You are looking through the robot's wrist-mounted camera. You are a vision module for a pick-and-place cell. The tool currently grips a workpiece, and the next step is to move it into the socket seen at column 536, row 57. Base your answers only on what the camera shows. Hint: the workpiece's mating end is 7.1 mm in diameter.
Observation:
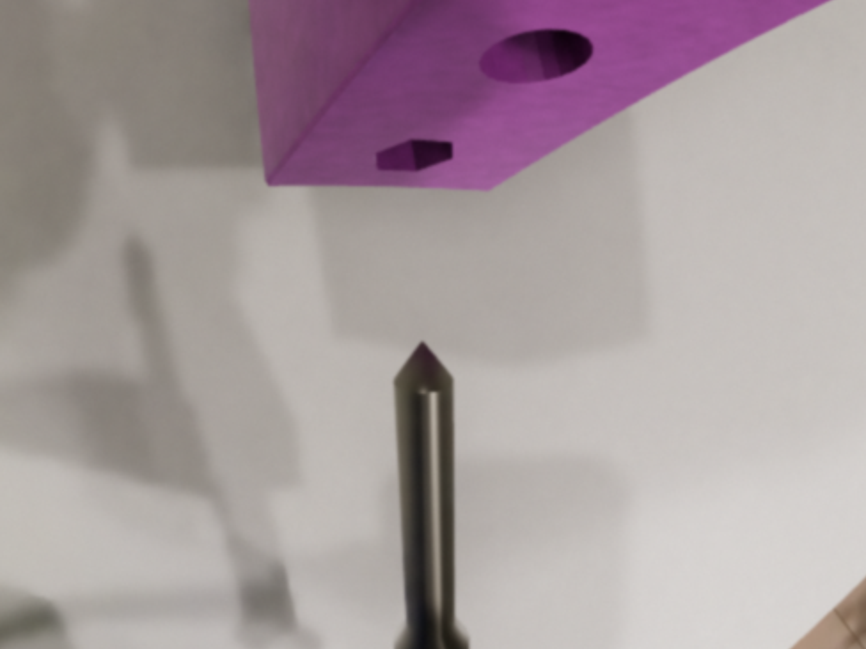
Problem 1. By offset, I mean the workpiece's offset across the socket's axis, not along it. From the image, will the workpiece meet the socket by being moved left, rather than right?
No
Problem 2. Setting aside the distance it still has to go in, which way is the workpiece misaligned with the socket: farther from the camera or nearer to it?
Farther
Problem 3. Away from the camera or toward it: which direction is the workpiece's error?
Away from the camera.
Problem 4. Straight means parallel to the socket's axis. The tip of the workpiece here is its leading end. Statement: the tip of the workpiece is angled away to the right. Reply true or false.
true
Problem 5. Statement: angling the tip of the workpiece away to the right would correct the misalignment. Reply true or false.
false
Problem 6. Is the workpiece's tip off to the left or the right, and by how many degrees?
The right, 9°
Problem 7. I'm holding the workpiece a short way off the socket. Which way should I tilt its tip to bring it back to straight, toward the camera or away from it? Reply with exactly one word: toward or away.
away
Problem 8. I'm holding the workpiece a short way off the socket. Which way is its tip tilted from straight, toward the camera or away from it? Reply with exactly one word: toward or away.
toward
